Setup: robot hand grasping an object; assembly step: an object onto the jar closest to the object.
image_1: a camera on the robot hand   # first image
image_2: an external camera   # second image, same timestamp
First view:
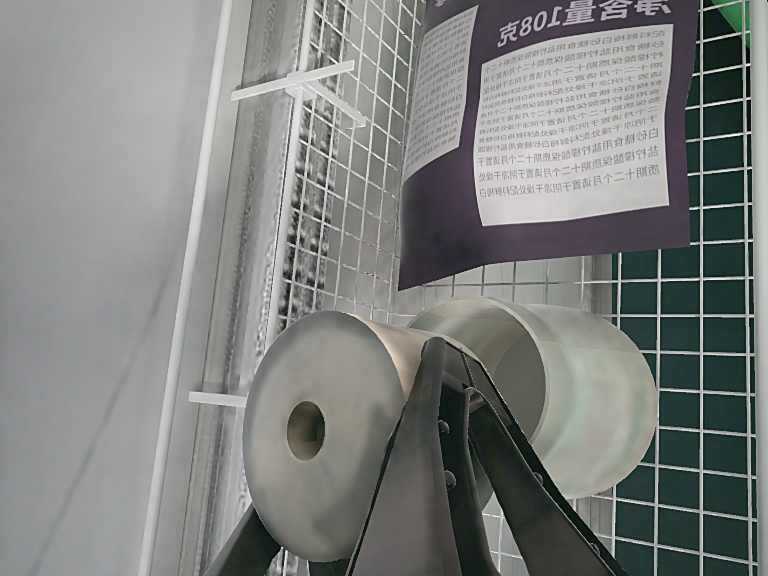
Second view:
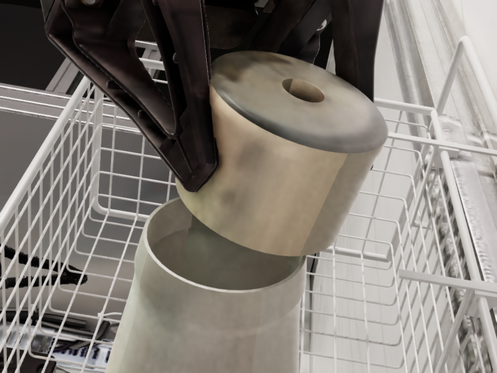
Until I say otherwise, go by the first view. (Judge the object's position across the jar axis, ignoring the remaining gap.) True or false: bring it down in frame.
False

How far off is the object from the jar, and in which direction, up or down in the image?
12 mm down

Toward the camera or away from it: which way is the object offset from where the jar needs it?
Away

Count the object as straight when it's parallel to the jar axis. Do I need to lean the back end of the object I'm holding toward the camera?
Yes.
